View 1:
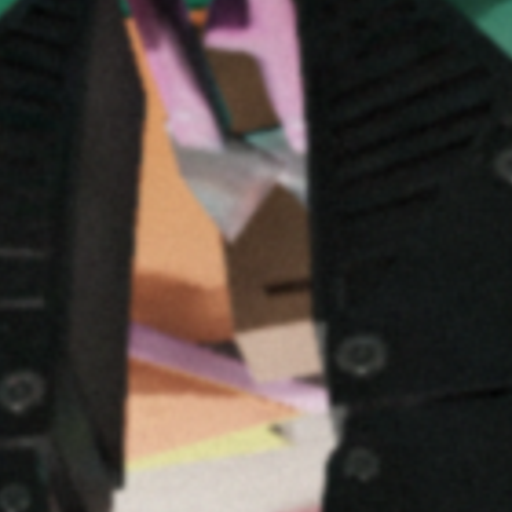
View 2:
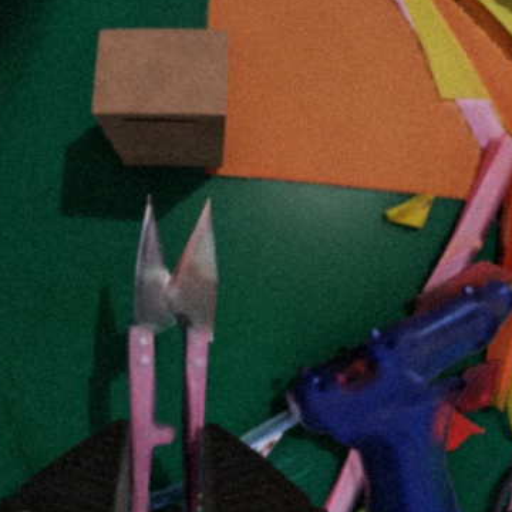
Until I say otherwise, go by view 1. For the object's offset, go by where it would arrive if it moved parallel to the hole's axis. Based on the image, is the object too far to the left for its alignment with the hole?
Yes

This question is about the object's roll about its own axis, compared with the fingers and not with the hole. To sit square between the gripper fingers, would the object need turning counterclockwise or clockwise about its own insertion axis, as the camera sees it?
Counterclockwise
